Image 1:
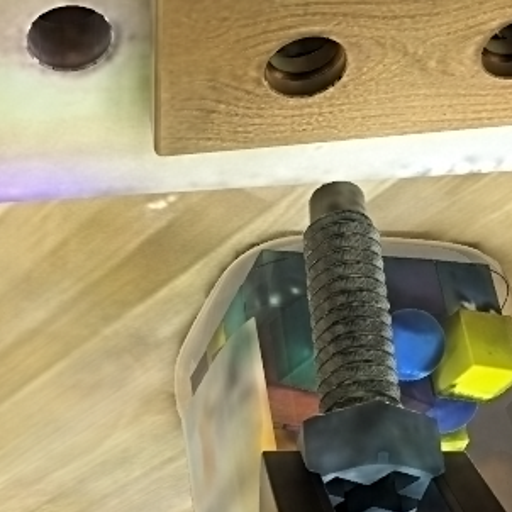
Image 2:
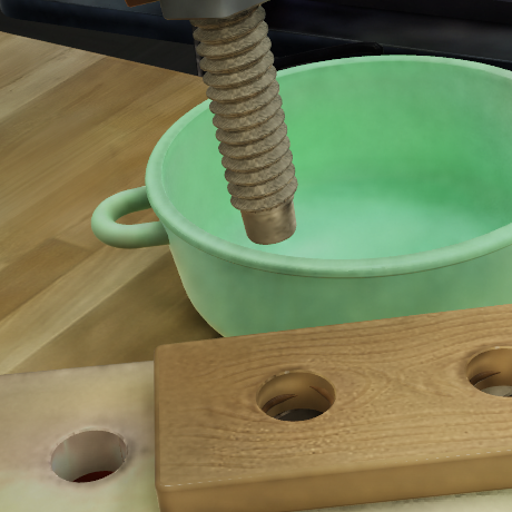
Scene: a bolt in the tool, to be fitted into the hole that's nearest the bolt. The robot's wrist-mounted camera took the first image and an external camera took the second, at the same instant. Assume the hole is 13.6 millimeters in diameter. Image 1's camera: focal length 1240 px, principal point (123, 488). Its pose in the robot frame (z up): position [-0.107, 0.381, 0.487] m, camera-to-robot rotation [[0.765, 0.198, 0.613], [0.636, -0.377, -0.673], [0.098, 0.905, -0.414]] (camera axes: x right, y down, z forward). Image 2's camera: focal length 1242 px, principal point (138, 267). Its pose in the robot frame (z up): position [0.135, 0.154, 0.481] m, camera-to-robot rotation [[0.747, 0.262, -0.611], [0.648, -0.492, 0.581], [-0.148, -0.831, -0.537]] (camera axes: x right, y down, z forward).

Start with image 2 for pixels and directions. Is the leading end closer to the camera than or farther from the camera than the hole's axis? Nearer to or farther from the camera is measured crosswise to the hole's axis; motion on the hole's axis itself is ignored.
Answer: farther

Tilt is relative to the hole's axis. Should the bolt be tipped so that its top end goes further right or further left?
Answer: right

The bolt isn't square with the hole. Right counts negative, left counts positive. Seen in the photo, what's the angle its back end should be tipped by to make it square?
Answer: -5°

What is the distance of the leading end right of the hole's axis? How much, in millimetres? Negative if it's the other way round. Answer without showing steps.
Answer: -1

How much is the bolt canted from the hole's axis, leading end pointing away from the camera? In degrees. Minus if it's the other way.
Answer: -2

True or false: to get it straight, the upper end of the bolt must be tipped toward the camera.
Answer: True
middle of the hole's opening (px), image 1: (306, 68)
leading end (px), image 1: (336, 197)
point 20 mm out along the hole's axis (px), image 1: (326, 164)
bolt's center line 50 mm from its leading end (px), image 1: (368, 490)
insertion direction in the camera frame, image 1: [-0.10, -0.90, 0.41]
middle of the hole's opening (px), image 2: (295, 395)
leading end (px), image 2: (272, 233)
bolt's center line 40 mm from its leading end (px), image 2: (224, 6)
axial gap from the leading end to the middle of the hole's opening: 30 mm
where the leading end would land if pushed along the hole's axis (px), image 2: (287, 377)
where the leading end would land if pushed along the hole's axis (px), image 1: (304, 45)
